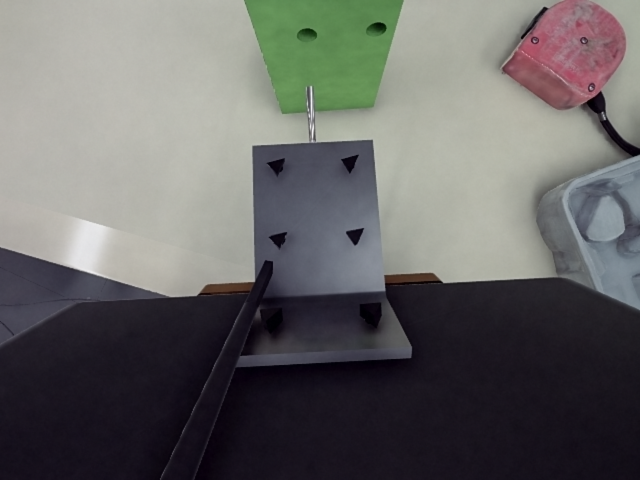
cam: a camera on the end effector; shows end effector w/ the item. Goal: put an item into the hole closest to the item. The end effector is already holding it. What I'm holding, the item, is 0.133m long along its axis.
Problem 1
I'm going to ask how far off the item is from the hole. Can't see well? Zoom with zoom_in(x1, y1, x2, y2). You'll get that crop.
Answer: zoom_in(210, 0, 390, 180)
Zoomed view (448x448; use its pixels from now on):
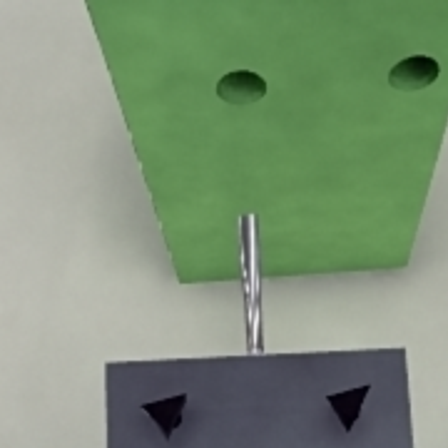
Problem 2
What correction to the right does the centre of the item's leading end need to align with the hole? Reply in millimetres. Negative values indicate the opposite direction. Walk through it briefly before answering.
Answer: Leading end at (247, 215), hole at (241, 88)
Gap along the axis ≈ 23.3 mm
Pushed straight in, it lands at (240, 87)
Its miss has a component of 0.8 px to the left
Scale that way ≈ 5.68 px/mm
Offset = 0.8 / 5.68 = 0.1 mm
Answer: 0.1
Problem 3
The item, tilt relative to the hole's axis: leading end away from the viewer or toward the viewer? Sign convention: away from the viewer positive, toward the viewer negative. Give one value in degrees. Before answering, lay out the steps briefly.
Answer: If it were straight, the item would be seen about 59° from end-on
It's seen about 79° from end-on
Its tail end leans 79 - 59 = 20° away from the viewer, so its leading end points toward the viewer
Answer: -20
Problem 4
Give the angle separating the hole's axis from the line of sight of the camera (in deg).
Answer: 51°
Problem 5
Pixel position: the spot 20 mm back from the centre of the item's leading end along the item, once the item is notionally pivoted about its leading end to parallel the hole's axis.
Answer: (254, 327)
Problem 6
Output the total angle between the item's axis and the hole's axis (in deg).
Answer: 20°
